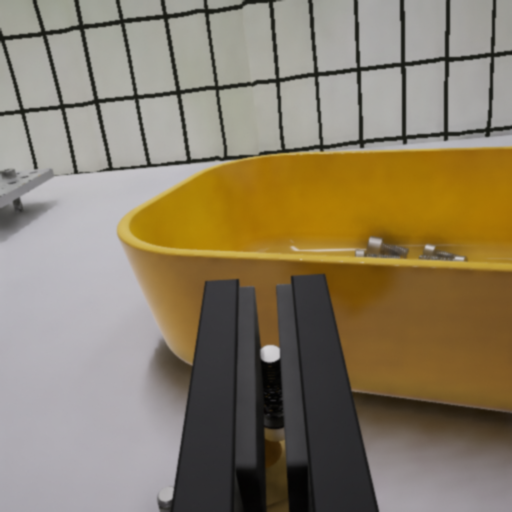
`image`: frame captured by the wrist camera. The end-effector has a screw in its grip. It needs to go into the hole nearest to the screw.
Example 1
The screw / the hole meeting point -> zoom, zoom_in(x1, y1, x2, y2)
zoom_in(110, 232, 390, 512)
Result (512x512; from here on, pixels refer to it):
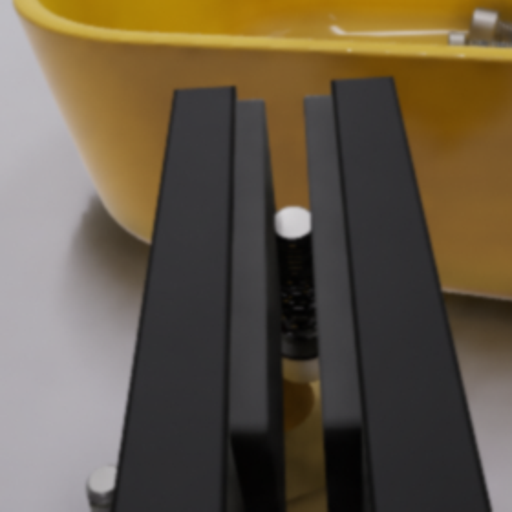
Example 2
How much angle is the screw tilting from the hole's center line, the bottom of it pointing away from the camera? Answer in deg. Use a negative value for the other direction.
14.5
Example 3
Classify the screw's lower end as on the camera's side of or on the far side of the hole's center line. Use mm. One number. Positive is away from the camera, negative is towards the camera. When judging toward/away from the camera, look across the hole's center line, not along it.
-1.9
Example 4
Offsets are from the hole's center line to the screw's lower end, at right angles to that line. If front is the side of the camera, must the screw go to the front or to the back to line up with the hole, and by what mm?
To the back, 1.9 mm.
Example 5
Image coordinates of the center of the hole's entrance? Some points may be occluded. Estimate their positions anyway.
(271, 400)
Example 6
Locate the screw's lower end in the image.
(303, 351)
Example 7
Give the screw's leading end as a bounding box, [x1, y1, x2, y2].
[265, 318, 340, 385]
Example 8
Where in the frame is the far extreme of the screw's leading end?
(298, 318)
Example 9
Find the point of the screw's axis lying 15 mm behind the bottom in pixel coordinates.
(297, 281)
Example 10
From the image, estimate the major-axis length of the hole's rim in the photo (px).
85
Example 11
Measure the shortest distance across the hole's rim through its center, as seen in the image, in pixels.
65
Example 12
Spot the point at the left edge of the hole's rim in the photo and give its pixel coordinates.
(229, 405)
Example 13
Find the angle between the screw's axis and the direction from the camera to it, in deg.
32.9
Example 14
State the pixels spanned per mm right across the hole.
7.1
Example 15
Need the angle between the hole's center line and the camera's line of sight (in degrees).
44.9
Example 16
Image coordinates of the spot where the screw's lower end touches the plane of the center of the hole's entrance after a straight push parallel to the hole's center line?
(308, 406)
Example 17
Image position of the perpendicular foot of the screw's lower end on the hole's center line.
(265, 345)
